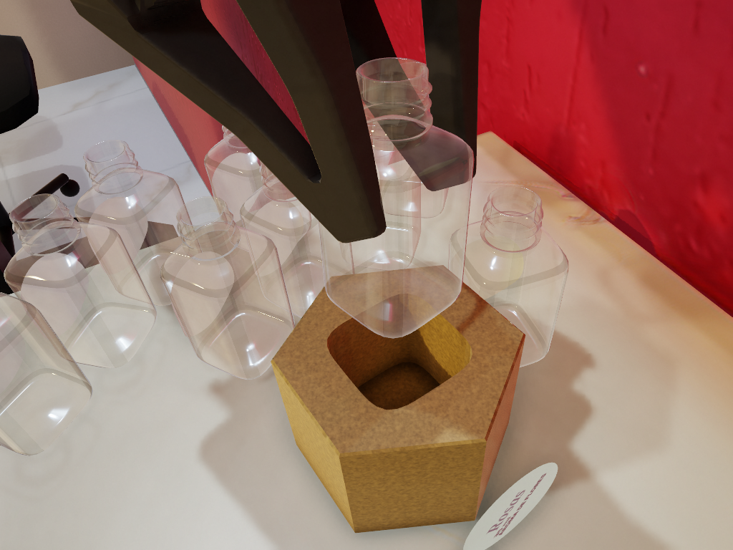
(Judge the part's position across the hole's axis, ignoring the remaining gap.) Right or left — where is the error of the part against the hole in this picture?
Left
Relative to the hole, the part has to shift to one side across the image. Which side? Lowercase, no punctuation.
right
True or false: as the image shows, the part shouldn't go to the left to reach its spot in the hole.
True
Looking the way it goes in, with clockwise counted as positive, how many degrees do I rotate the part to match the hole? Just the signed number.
+8.8
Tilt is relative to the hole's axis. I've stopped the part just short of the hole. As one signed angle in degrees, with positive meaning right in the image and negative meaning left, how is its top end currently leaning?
2.2°
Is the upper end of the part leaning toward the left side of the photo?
No
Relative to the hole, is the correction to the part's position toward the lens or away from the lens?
Toward the lens
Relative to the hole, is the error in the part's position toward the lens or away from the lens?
Away from the lens
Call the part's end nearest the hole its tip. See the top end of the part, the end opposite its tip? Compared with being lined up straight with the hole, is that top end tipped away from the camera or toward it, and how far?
Away from the camera, 6.0 degrees.
